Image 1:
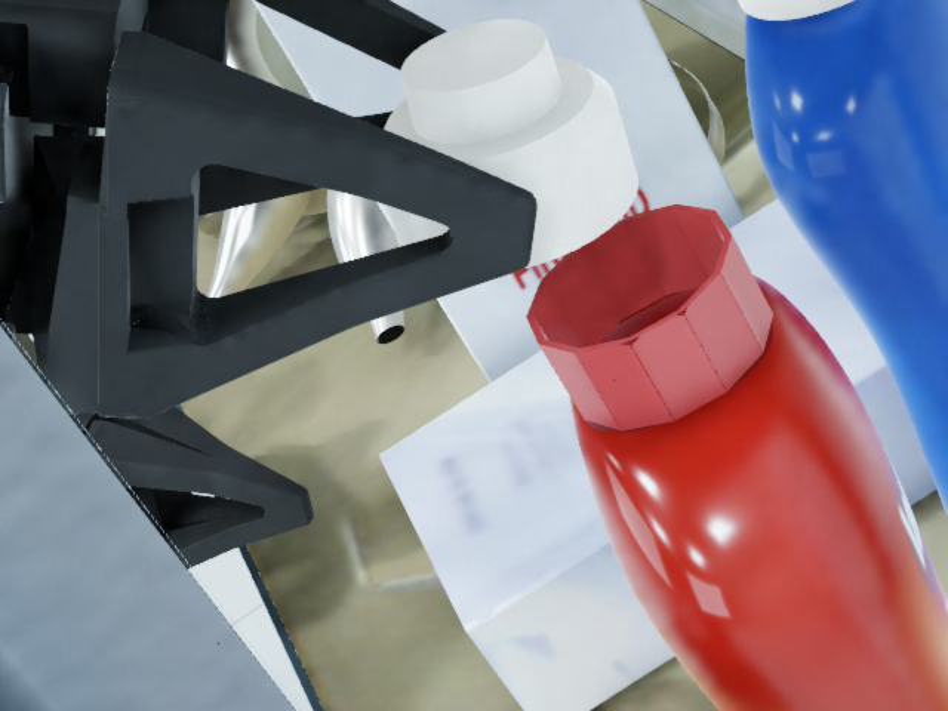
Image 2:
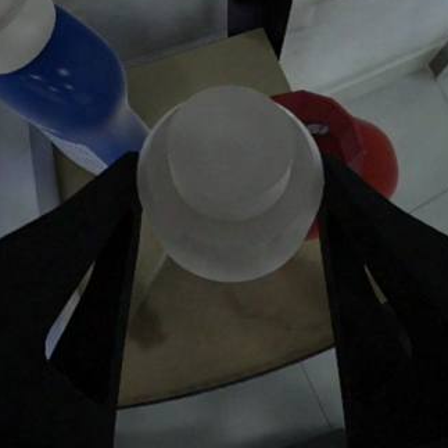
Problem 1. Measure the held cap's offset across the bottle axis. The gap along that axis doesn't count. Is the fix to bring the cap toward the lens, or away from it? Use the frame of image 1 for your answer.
Toward the lens, 25 mm.
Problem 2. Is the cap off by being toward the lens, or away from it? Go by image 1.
Away from the lens, 25 mm.
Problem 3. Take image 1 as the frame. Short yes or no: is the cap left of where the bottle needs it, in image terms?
Yes
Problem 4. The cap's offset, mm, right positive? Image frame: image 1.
-11 mm
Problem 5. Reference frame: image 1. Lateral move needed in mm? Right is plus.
11 mm
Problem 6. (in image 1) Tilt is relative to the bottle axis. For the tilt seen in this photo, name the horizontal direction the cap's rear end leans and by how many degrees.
Right, 12°
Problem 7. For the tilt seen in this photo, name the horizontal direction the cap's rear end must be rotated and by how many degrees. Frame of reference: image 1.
Left, 12°
